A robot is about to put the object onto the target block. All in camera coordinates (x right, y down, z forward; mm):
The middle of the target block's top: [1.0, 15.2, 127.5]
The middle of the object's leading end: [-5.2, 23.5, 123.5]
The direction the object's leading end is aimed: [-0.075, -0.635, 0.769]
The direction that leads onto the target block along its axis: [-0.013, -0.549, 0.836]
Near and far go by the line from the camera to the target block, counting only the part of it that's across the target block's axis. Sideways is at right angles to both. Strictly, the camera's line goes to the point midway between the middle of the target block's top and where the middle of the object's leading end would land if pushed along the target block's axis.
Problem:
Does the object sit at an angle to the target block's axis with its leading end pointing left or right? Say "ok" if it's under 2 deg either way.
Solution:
left
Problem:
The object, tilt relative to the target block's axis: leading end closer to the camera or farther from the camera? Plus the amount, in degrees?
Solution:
closer, 6 deg
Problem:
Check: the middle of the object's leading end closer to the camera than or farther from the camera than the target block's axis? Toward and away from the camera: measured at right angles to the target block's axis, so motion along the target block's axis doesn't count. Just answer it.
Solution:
farther
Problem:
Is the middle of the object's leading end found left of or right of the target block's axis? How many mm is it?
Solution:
left, 6.3 mm
